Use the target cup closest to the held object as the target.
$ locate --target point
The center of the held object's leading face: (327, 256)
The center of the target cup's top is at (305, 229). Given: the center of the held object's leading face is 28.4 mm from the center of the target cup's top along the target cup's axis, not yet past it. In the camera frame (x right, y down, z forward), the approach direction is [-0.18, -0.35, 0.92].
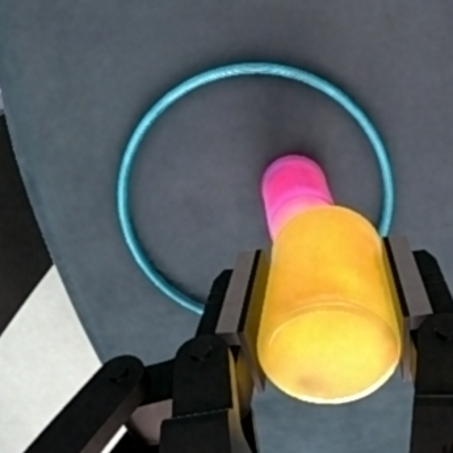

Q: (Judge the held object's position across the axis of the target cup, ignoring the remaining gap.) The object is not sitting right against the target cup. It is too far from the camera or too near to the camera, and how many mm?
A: Too near to the camera, by 1.0 mm.

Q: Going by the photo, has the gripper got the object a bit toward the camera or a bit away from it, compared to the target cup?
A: A bit toward the camera, 1.0 mm.
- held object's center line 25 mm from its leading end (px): (327, 297)

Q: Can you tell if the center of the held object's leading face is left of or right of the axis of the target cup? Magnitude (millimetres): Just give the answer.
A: 4.4 mm right
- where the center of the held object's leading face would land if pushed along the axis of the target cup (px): (315, 223)

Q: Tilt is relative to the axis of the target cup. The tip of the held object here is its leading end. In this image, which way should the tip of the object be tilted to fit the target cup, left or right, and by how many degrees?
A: Left, 9 degrees

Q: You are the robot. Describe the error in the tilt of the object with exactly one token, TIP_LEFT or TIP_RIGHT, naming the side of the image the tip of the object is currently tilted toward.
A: TIP_RIGHT
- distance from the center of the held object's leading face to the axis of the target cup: 4.5 mm
